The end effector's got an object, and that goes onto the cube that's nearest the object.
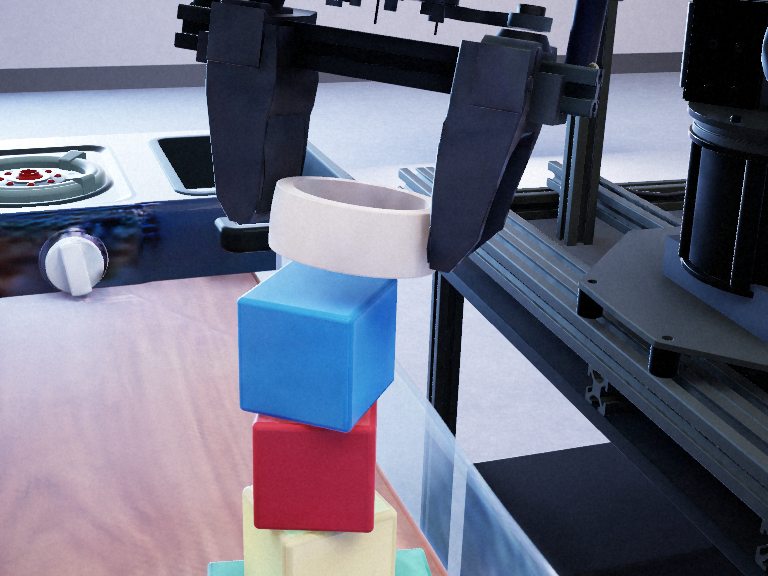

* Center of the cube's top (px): (319, 285)
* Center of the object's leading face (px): (352, 256)
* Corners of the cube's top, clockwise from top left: (234, 297), (292, 257), (400, 274), (351, 318)
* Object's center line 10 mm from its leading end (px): (358, 214)
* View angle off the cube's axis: 69°
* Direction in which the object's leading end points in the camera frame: [-0.15, 0.96, 0.23]
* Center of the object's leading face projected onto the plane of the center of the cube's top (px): (352, 282)
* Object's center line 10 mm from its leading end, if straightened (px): (353, 215)
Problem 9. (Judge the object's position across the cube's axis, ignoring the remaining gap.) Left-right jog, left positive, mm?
8 mm
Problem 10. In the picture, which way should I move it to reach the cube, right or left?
left
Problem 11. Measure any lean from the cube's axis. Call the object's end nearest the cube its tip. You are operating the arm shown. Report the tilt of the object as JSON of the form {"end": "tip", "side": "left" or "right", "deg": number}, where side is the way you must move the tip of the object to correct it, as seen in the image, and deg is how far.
{"end": "tip", "side": "right", "deg": 7}
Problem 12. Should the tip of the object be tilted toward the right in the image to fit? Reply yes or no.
yes
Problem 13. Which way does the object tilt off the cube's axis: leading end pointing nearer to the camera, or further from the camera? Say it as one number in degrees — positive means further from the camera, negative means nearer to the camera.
-7
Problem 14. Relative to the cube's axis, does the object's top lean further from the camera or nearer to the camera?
Further
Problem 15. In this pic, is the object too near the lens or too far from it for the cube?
Too far
